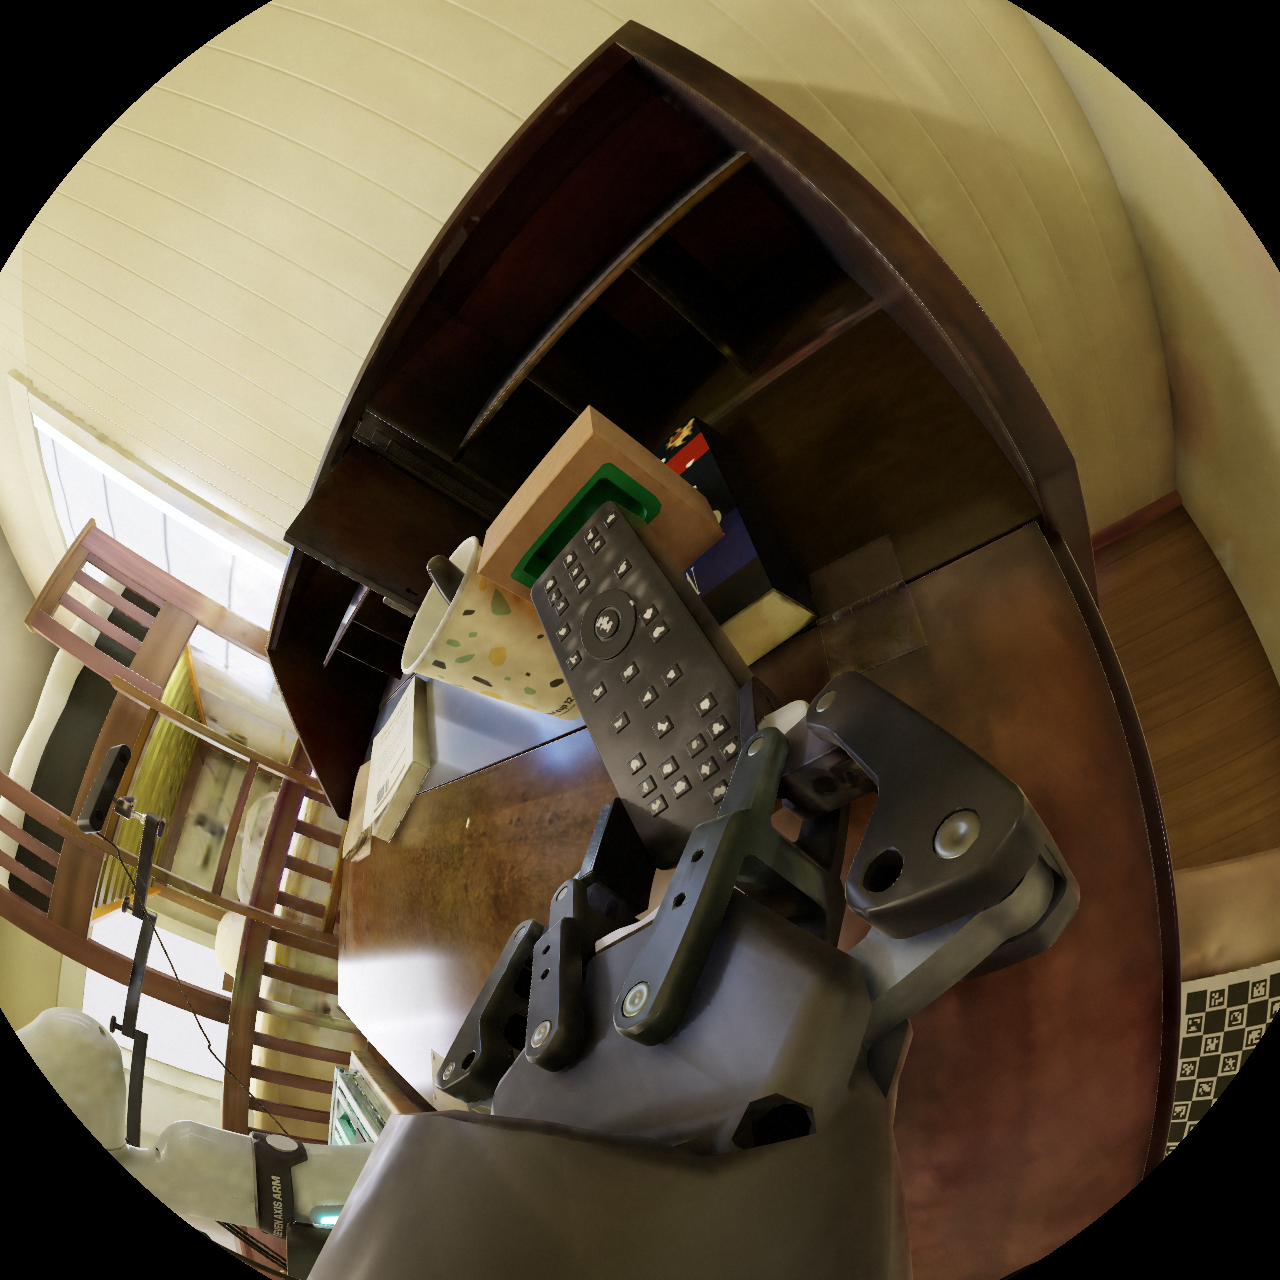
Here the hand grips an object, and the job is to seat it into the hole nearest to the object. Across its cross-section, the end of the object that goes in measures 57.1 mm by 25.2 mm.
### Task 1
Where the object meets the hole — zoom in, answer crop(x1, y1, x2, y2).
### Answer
crop(430, 400, 890, 860)
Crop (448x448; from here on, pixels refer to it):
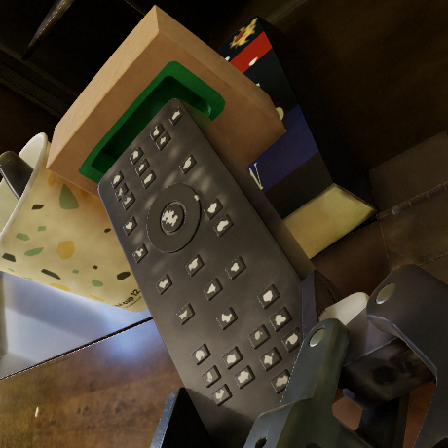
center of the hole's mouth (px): (150, 136)
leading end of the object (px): (150, 149)
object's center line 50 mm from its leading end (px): (195, 228)
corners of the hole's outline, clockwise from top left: (168, 73), (216, 108), (135, 192), (88, 164)
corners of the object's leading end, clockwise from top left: (171, 95), (205, 116), (133, 195), (96, 182)
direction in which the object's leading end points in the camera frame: [-0.42, -0.73, 0.55]
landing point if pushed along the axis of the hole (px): (149, 136)
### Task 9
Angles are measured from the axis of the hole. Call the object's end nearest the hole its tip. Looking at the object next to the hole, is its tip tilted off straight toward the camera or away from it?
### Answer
Its tip is tilted off toward the camera.
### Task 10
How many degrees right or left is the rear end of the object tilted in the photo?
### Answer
18° right.
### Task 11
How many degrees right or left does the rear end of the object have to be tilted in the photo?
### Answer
18° left.
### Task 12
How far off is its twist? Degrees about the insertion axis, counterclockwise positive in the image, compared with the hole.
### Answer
-2
